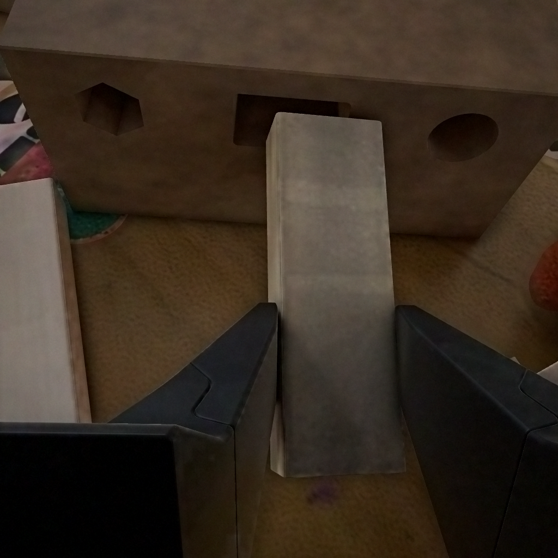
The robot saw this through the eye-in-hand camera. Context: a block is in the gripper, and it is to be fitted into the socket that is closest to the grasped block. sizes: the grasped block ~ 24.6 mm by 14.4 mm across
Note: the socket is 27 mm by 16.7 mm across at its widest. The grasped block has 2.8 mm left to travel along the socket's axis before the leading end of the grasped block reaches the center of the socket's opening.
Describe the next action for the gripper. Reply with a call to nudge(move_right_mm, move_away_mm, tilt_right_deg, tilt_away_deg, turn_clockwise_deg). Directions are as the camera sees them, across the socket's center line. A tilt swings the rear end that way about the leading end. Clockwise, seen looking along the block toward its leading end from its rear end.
nudge(-7.7, 0.6, -2, -15, -7)

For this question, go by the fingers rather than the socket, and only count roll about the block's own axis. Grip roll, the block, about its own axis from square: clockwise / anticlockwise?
clockwise
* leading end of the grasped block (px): [322, 131]
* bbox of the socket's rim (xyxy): [232, 93, 352, 153]
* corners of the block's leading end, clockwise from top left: [276, 110], [383, 120], [361, 150], [265, 142]
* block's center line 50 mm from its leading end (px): [331, 345]
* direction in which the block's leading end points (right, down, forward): [-0.02, -0.97, 0.23]
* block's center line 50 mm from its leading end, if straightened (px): [324, 329]
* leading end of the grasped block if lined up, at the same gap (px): [289, 133]
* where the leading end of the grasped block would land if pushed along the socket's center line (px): [321, 123]
